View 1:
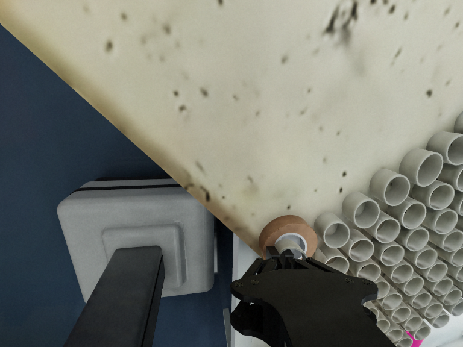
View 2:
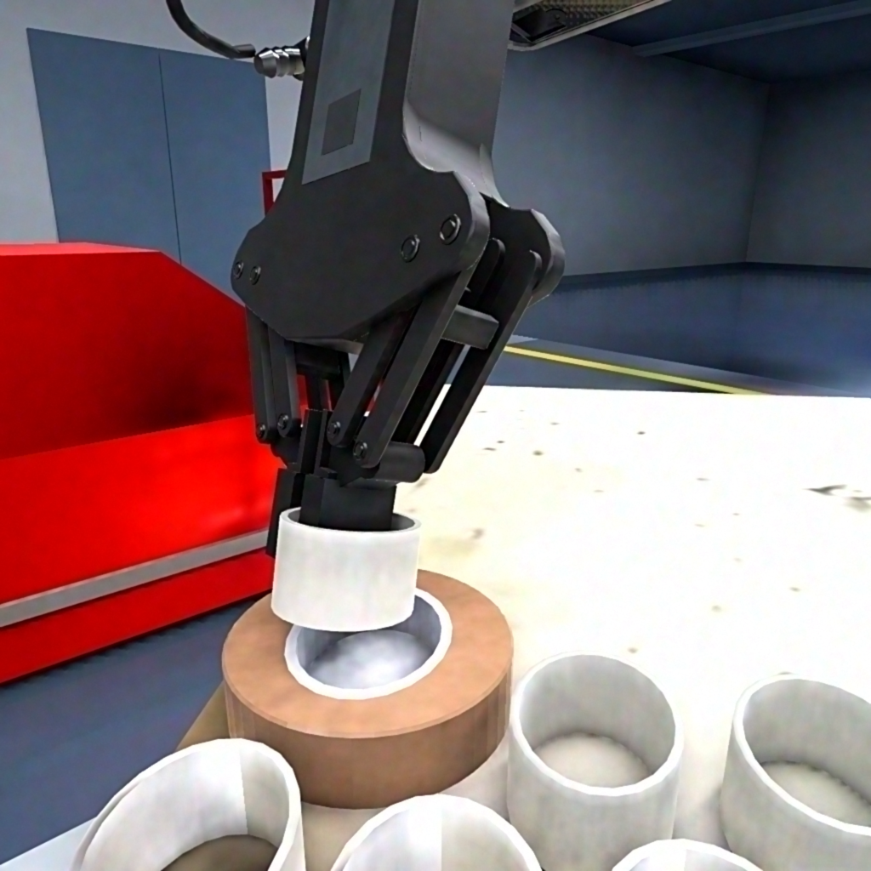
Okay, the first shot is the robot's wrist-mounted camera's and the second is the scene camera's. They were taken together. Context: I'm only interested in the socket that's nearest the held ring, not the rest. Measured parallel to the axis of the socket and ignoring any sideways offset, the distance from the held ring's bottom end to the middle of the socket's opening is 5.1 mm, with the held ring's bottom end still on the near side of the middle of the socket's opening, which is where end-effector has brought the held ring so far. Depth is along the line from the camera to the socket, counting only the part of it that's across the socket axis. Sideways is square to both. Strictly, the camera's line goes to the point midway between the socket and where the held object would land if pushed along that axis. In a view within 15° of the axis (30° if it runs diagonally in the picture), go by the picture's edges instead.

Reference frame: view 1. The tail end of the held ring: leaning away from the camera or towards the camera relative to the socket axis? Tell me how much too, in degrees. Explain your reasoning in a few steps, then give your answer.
Leading end at (288,254)
10 mm back along its center line: (291,260)
If it were straight, that would be at (292,262)
The difference has a component of 2.3 px towards the camera
At about 0.79 px/mm, that's 2.3 / 0.79 = 2.9 mm
Its tail end leans asin(2.9 / 10) = 17° that way, so its leading end points away from the camera
Answer: towards, 17°

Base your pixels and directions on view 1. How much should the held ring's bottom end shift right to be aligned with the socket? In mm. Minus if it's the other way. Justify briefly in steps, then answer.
Leading end at (288,254), socket at (290,248)
Gap along the axis ≈ 5.1 mm
Pushed straight in, it lands at (285,251)
Its miss has a component of 5.7 px left
Scale that way ≈ 1.01 px/mm
Offset = 5.7 / 1.01 = 5.6 mm
Answer: 5.6
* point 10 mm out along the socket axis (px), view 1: (295,255)
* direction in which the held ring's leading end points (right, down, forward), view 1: [-0.02, -0.09, 1.00]
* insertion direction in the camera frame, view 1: [-0.16, -0.34, 0.93]
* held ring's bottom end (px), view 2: (344,605)
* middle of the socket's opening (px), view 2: (370,632)
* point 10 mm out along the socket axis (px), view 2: (369,588)
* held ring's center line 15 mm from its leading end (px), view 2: (351,532)
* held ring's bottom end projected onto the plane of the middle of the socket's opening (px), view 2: (344,627)

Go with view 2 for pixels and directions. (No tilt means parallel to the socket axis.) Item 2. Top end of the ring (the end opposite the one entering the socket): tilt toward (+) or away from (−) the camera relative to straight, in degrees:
-15°

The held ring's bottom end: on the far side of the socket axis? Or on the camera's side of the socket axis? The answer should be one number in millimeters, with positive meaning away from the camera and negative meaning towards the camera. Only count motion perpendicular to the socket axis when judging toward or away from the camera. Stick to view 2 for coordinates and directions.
2.5

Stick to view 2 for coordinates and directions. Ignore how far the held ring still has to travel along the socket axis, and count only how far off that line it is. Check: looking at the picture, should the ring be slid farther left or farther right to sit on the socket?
Farther right
